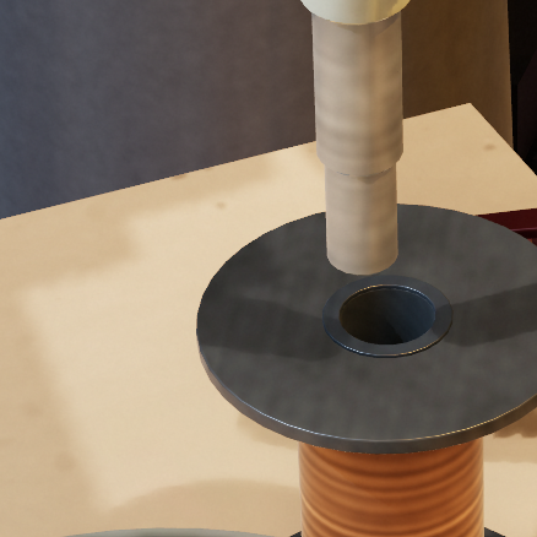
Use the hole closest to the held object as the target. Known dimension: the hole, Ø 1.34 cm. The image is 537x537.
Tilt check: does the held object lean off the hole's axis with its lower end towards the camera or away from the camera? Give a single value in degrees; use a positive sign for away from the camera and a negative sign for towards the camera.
1

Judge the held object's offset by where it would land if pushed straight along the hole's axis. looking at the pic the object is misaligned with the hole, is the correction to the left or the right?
to the right

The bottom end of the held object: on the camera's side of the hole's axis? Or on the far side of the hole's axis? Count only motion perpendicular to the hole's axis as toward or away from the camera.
Camera's side
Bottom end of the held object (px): (362, 258)
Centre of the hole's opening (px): (387, 314)
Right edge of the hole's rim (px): (435, 313)
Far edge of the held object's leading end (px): (362, 236)
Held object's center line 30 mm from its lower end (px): (358, 83)
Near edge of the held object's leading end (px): (363, 280)
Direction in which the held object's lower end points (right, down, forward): [0.02, 0.78, 0.62]

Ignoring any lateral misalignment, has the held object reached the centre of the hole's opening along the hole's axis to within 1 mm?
No
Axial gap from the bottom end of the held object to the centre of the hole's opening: 0.016 m
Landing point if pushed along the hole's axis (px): (364, 347)
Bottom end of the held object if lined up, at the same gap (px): (385, 225)
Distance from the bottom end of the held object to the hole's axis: 0.008 m
